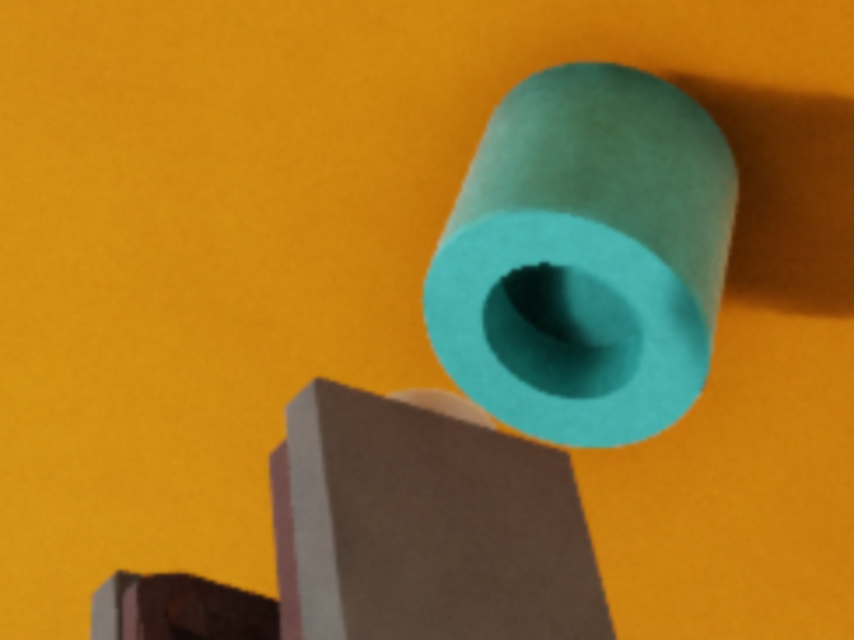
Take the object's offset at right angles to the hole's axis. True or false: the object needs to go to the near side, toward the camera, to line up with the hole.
False
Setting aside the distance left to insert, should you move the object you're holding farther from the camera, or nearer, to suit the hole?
Farther
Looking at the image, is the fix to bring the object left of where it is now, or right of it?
The fix is to bring it right.
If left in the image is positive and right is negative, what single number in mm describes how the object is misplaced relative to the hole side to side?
+6 mm
